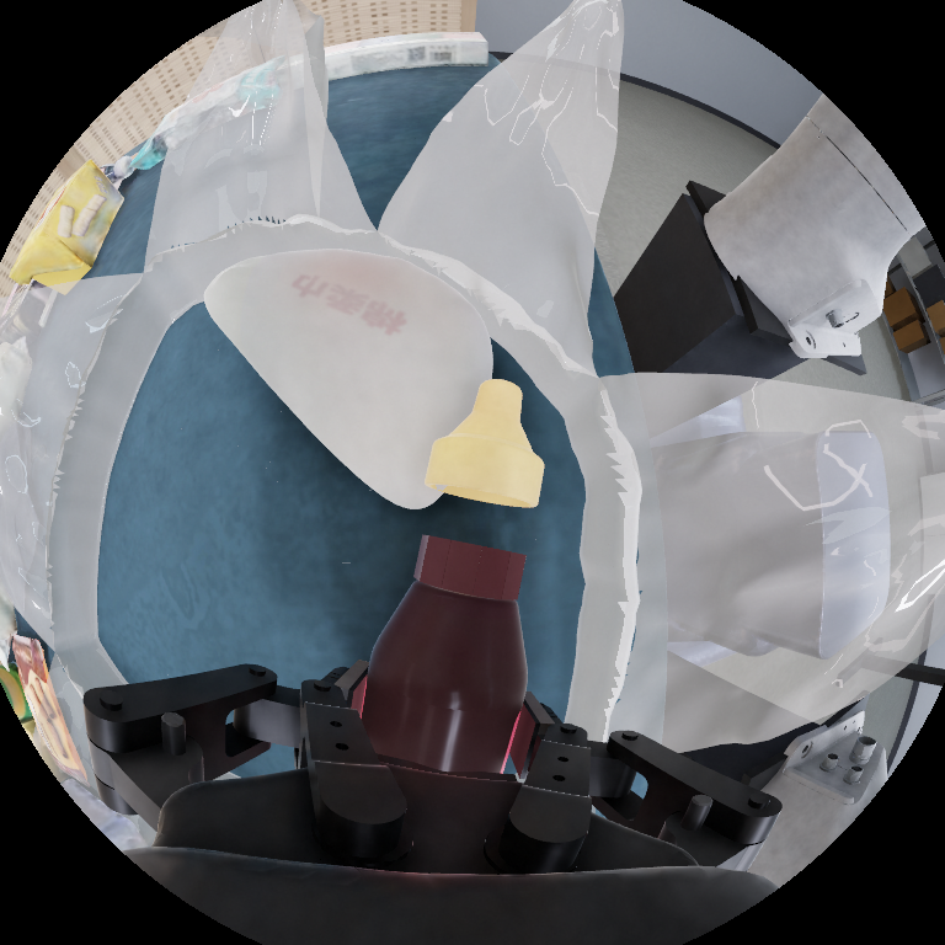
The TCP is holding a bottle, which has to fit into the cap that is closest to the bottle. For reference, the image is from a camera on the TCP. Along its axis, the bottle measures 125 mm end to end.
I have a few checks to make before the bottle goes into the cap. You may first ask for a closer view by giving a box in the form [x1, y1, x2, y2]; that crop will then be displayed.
[270, 370, 730, 830]
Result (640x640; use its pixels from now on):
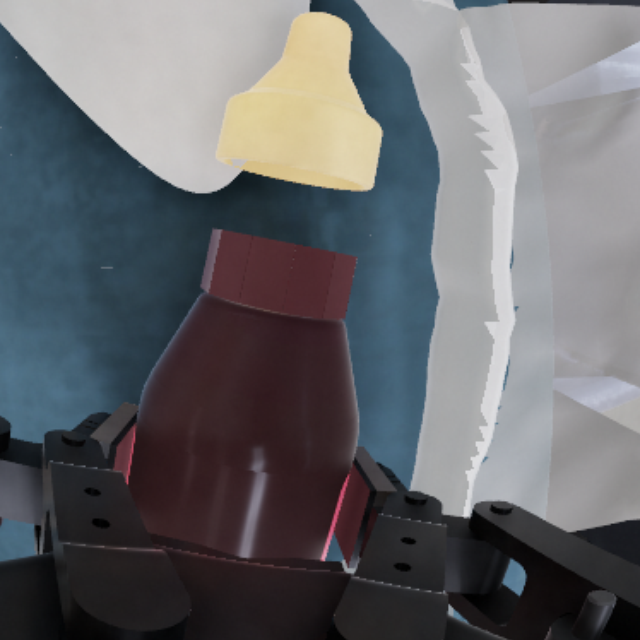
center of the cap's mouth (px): (293, 175)
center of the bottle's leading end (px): (286, 243)
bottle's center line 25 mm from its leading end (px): (266, 339)
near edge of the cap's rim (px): (294, 167)
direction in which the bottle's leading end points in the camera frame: [0.20, -0.96, 0.22]
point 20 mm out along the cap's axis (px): (278, 248)
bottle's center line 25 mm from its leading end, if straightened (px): (266, 338)
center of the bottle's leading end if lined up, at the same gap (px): (280, 241)
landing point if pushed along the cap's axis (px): (299, 173)
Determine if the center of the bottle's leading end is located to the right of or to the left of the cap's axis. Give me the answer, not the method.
right
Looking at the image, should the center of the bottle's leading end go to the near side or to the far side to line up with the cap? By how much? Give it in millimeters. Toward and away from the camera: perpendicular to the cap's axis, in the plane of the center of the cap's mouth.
Can't tell exactly from this view: somewhere between 2.0 mm to the near side and 18.0 mm to the far side. A closer look or another angle would help.
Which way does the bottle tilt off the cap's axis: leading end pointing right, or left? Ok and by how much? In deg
0.2° right
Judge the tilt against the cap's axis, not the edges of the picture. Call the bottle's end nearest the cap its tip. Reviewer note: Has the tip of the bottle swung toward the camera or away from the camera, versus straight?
The tip has swung 3.4° away from the camera.
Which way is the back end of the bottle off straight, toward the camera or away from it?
Toward the camera, by 3.4°.
